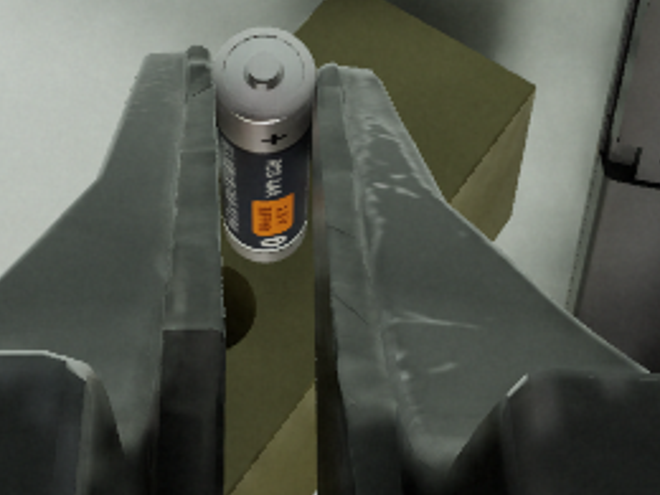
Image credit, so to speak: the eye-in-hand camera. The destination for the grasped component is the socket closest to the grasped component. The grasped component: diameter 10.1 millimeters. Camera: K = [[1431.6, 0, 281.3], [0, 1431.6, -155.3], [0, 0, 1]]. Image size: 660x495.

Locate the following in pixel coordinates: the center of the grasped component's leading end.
[265, 223]
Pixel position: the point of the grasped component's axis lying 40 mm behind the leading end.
[263, 83]
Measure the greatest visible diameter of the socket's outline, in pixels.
98 px
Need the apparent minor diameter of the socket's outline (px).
90 px
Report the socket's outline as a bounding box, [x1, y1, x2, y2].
[159, 263, 256, 354]
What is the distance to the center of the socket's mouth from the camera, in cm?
19.7 cm
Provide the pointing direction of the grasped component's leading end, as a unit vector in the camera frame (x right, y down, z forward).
[-0.01, 0.56, 0.83]
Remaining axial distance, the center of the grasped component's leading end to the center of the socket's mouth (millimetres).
21 mm
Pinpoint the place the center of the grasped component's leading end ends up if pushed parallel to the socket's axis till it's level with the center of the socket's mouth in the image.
[268, 305]
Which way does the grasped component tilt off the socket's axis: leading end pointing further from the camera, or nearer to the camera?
Further
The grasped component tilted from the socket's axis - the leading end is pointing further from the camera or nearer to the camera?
Further
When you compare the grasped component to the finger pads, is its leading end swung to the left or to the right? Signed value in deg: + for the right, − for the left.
0
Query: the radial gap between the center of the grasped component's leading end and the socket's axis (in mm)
8 mm
